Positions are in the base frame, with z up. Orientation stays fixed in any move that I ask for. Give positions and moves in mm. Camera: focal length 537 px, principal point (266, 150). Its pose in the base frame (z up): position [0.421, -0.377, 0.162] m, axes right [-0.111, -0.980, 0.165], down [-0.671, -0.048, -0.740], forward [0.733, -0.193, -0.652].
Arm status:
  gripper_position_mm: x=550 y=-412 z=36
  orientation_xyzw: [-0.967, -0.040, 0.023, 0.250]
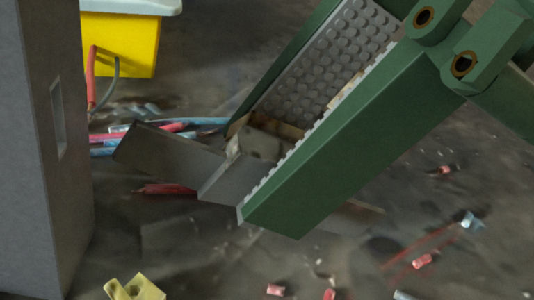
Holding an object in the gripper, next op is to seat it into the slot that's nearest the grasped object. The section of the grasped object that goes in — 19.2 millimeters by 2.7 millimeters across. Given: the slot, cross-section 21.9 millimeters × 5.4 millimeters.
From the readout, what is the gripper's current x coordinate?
550 mm
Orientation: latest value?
[-0.967, -0.040, 0.023, 0.250]
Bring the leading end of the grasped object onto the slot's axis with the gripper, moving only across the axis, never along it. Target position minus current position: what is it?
x=-14 y=3 z=16
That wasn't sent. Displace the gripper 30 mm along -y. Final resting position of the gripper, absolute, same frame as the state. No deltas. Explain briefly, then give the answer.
Now at x=550 y=-412 z=36
Move by x=0 y=-30 z=0
x: 550 + 0 = 550
y: -412 - 30 = -442
z: 36 + 0 = 36
Final answer: x=550 y=-442 z=36
